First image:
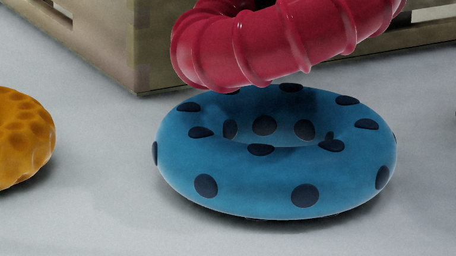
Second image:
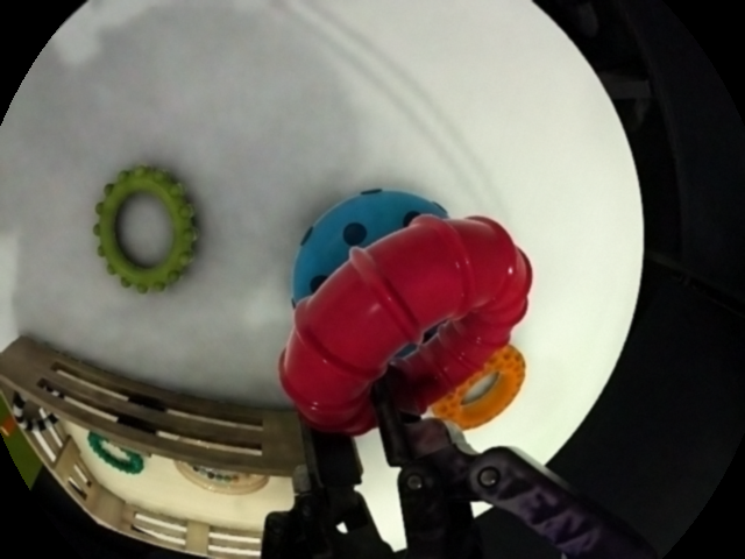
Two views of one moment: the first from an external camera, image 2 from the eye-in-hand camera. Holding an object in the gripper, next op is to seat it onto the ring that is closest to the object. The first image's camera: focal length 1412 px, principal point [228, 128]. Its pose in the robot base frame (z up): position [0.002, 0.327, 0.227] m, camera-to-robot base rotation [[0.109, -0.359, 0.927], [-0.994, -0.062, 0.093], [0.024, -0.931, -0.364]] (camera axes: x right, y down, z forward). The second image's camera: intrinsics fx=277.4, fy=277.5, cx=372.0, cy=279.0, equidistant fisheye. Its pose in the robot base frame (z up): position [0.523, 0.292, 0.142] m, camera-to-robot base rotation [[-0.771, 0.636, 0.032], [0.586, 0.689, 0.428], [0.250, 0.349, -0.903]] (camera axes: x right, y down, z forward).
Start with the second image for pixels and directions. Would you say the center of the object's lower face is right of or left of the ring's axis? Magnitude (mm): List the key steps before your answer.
Leading end at [398, 315], ring at [395, 295]
Gap along the axis ≈ 25.7 mm
Pushed straight on, it lands at [379, 289]
Its miss has a component of 16.0 px left
Scale that way ≈ 2.05 px/mm
Offset = 16.0 / 2.05 = 7.8 mm
Answer: Left, 7.8 mm
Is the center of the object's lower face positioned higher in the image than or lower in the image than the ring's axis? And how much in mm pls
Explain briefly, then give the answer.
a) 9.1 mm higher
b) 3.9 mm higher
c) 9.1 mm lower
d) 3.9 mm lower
Leading end at [398, 315], ring at [395, 295]
Gap along the axis ≈ 25.7 mm
Pushed straight on, it lands at [379, 289]
Its miss has a component of 7.6 px up in the image
Scale that way ≈ 1.96 px/mm
Offset = 7.6 / 1.96 = 3.9 mm
Answer: b
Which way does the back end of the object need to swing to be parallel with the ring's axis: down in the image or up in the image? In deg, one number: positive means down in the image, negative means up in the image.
-19
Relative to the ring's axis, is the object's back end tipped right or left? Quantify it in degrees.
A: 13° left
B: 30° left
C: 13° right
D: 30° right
C
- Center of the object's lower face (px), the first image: [300, 50]
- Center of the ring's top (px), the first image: [277, 113]
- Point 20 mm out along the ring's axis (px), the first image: [279, 65]
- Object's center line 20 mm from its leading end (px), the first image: [282, 3]
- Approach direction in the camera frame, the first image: [-0.02, 0.93, 0.36]
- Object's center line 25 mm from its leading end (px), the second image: [435, 365]
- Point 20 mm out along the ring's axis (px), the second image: [411, 314]
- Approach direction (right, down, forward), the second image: [-0.25, -0.35, 0.90]
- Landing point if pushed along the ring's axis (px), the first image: [297, 111]
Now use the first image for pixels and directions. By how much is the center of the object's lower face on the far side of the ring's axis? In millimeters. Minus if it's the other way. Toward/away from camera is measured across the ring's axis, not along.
3.4
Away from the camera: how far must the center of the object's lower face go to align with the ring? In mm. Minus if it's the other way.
-3.4
